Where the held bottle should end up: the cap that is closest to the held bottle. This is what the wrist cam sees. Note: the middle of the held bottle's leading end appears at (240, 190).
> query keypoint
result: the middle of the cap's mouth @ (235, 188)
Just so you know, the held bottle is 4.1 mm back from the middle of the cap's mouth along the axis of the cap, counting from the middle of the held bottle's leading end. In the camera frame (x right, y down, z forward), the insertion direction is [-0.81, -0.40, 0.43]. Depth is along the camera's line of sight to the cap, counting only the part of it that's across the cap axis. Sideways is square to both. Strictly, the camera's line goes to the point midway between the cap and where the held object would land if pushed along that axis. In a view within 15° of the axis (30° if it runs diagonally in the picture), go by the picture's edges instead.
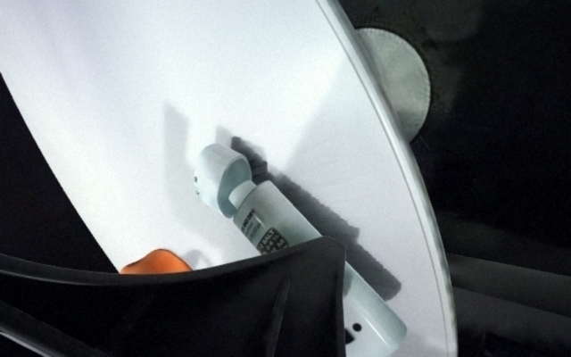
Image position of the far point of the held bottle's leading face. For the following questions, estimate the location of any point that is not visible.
(245, 192)

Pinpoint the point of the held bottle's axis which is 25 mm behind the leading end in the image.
(266, 219)

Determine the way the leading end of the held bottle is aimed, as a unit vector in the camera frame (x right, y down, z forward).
[-0.67, -0.68, 0.30]

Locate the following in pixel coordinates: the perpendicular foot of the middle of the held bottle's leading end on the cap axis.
(240, 191)

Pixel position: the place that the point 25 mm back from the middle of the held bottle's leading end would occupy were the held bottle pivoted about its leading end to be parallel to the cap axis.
(272, 208)

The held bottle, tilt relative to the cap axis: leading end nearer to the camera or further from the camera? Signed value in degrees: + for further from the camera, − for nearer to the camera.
-9.6

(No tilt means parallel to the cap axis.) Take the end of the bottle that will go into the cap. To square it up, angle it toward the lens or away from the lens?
Away from the lens

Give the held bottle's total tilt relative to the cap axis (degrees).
19.3
